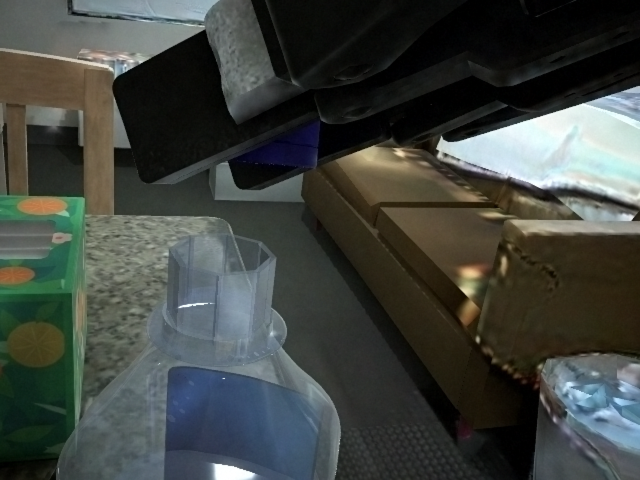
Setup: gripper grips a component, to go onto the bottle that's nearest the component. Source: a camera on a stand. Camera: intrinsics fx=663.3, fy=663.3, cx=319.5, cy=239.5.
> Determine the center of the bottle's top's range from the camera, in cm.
15.1 cm

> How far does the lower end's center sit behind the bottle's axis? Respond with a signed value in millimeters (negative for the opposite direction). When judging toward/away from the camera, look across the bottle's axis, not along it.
-4.0

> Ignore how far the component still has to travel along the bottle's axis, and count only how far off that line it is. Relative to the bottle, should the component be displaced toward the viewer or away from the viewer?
Away from the viewer

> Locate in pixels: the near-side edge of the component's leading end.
(246, 161)

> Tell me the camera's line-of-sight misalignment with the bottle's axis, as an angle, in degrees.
66°

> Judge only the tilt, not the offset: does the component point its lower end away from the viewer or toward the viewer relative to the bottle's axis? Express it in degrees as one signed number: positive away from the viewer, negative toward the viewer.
-17

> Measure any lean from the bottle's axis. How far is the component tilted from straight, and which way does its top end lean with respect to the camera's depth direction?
17 degrees, top end away from the camera

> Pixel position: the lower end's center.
(245, 162)

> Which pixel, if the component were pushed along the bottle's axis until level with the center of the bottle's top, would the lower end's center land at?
(237, 261)

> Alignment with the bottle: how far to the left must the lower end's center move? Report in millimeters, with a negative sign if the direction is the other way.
3.3

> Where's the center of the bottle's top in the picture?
(223, 252)

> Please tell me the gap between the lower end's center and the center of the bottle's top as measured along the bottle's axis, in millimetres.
22.7 mm
